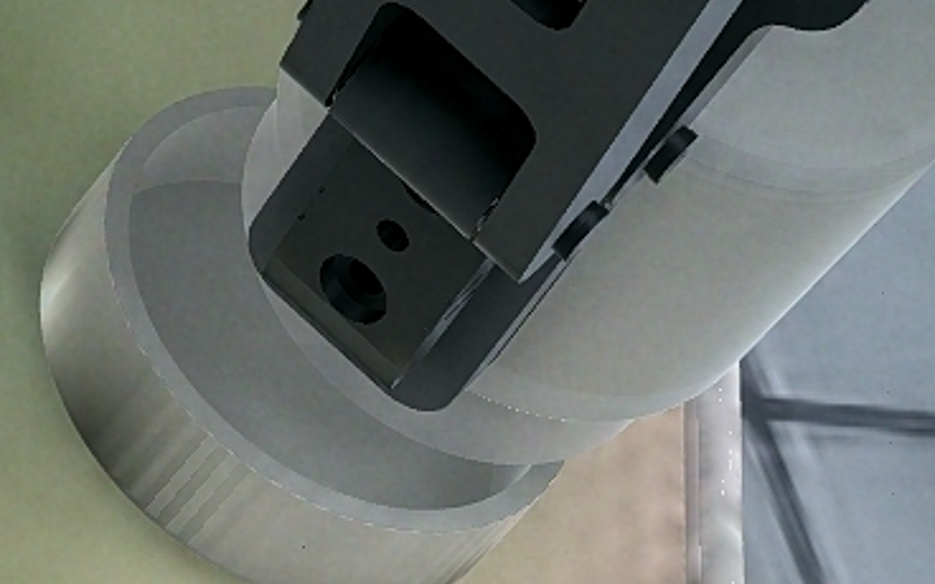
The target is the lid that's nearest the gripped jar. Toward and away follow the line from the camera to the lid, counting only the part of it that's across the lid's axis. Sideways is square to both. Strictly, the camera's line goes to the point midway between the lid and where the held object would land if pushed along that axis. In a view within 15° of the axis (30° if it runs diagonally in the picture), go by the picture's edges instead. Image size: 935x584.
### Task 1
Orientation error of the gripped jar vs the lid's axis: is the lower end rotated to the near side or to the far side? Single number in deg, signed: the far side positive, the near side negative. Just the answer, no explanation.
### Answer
8

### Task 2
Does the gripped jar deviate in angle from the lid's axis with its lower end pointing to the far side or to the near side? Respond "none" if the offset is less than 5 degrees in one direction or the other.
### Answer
far side

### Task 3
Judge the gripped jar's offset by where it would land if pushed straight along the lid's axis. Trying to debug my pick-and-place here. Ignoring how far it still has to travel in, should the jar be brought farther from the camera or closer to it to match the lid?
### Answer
Closer

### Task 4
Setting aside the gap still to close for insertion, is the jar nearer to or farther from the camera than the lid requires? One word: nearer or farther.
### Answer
farther

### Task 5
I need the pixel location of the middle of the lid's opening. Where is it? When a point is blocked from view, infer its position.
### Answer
[346, 304]

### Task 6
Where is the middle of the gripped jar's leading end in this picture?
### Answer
[460, 253]

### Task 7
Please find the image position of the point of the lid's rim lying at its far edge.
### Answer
[451, 184]

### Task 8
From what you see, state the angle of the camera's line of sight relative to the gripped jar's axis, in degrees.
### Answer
42

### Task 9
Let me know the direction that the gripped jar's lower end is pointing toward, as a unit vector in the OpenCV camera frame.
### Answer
[-0.46, 0.50, 0.74]

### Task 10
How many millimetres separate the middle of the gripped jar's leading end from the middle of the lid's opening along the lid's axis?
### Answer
5 mm

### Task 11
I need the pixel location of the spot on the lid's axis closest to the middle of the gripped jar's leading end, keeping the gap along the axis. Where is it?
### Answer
[373, 272]

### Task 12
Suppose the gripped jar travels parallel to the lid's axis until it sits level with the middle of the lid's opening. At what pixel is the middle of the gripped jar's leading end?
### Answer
[432, 285]
